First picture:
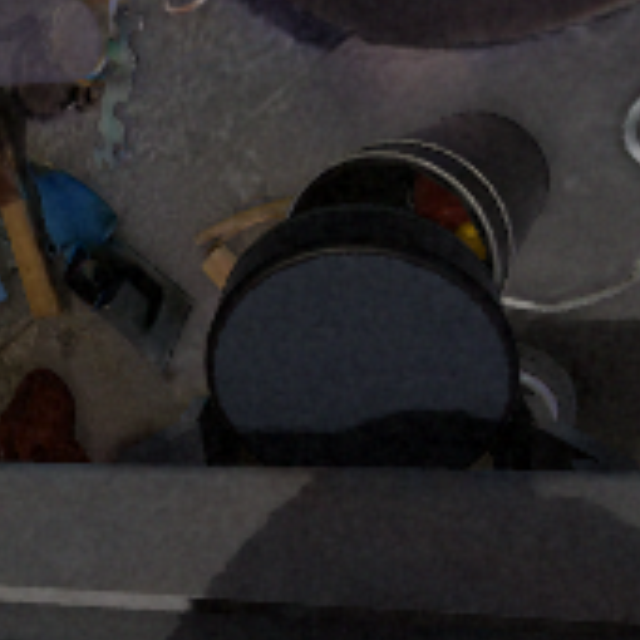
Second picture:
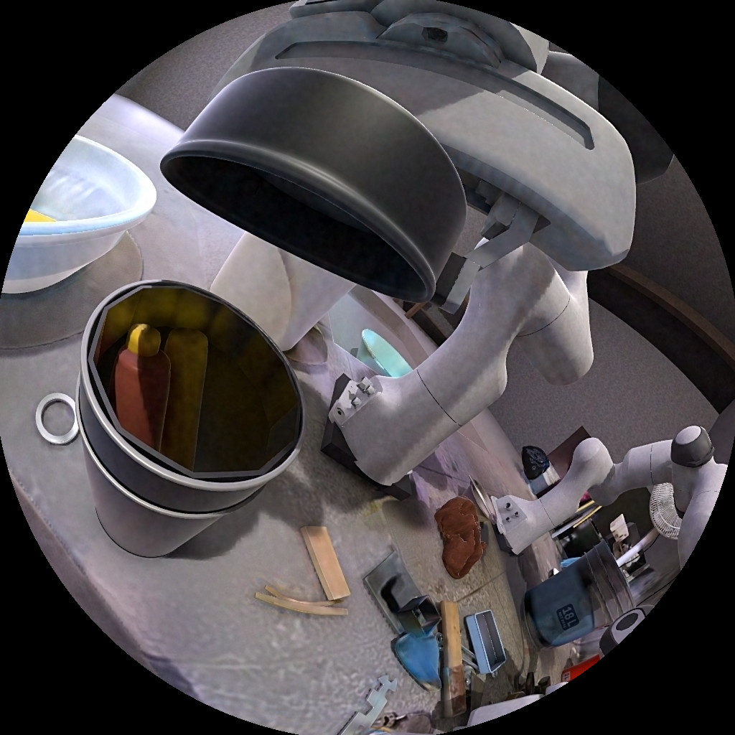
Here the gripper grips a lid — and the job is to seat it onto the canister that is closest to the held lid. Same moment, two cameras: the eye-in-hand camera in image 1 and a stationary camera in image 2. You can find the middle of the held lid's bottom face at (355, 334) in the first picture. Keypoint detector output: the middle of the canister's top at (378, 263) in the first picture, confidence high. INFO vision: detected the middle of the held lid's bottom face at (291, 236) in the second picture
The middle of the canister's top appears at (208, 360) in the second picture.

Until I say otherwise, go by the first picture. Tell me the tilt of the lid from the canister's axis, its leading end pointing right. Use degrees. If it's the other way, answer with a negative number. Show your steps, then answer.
Leading end at (355, 334)
20 mm back along its center line: (355, 375)
If it were straight, that would be at (329, 363)
The difference has a component of 25.5 px right
At about 3.67 px/mm, that's 25.5 / 3.67 = 6.9 mm
Its back end leans asin(6.9 / 20) = 20° that way, so its leading end points left
So: -20
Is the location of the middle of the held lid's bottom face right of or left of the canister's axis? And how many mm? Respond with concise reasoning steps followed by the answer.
Leading end at (355, 334), canister at (378, 263)
Gap along the axis ≈ 42.3 mm
Pushed straight on, it lands at (397, 288)
Its miss has a component of 21.3 px right
Scale that way ≈ 2.81 px/mm
Offset = 21.3 / 2.81 = 7.6 mm
So: right, 7.6 mm
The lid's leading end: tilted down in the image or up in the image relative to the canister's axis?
up
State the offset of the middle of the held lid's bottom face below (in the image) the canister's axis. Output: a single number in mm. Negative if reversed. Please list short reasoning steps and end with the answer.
Leading end at (355, 334), canister at (378, 263)
Gap along the axis ≈ 42.3 mm
Pushed straight on, it lands at (397, 288)
Its miss has a component of 21.5 px down in the image
Scale that way ≈ 2.66 px/mm
Offset = 21.5 / 2.66 = 8.1 mm
So: 8.1
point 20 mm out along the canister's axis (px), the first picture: (358, 281)
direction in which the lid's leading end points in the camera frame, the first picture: [0.16, -0.40, 0.90]
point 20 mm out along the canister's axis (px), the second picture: (240, 311)
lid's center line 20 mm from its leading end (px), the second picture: (327, 180)
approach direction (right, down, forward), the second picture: [-0.71, 0.64, 0.31]
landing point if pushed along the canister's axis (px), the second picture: (215, 340)
